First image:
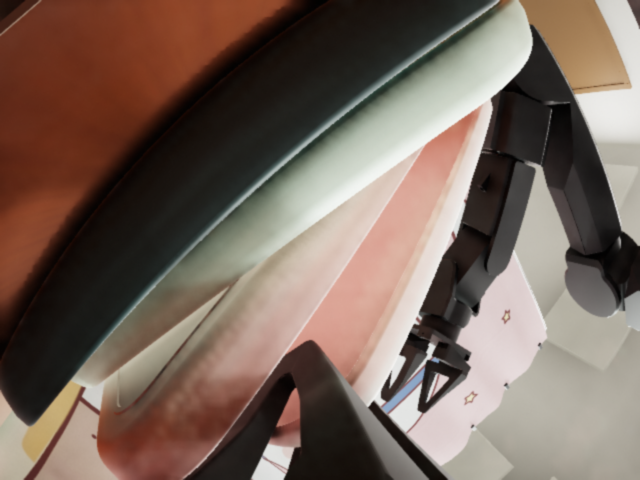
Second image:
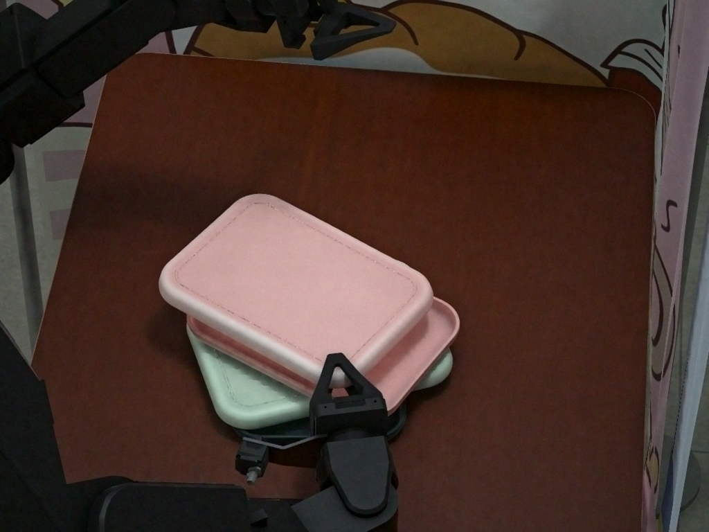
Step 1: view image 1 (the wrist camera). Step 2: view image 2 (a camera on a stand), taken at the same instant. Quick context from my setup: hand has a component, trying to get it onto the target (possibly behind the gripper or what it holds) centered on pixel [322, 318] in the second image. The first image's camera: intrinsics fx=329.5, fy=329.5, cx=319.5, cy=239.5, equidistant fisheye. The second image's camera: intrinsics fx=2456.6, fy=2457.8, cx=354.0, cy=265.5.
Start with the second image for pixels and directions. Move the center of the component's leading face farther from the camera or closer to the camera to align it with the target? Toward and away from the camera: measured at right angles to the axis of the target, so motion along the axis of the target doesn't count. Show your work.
The second image: leading end at (295, 291), target at (322, 318)
The first image: leading end at (330, 215), target at (276, 229)
Let g be the gap along the axis, d the offset away from the second image's camera, and s the offset to the right in the second image
s ≈ -25.6 mm
In the second image it looks 25.2 mm out along the axis: 0.68 g + 0.74 d + 0.01 s = 25.2
In the first image it looks 15.3 mm out along the axis: 0.98 g - 0.2 d - 0.03 s = 15.3
Solving: g = 18.4 mm, d = 17.5 mm
So: Closer
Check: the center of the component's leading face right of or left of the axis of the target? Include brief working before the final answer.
Leading end at (295, 291), target at (322, 318)
Gap along the axis ≈ 18.4 mm
Pushed straight on, it lands at (296, 304)
Its miss has a component of 26.5 px left
Scale that way ≈ 1.04 px/mm
Offset = 26.5 / 1.04 = 25.5 mm
So: Left
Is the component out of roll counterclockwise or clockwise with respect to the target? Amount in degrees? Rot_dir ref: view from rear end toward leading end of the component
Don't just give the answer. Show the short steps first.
Across its leading end, its midline runs from (199, 239) to (395, 346)
Matched to the target, that would run from (196, 243) to (399, 342)
So it's rolled about 3° clockwise
So: Clockwise, 3 degrees
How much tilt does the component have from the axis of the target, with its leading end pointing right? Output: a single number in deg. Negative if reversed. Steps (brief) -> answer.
Leading end at (295, 291)
10 mm back along its center line: (295, 284)
If it were straight, that would be at (295, 284)
The difference has a component of 0.1 px left
At about 1.04 px/mm, that's 0.1 / 1.04 = 0.1 mm
Its rear end leans asin(0.1 / 10) = 1° that way, so its leading end points right
So: 1
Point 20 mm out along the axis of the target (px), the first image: (301, 256)
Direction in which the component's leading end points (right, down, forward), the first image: [-0.64, -0.70, -0.31]
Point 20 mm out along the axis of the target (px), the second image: (322, 304)
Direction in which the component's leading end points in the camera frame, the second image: [0.00, 0.69, 0.72]
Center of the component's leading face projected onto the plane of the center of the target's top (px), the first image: (309, 191)
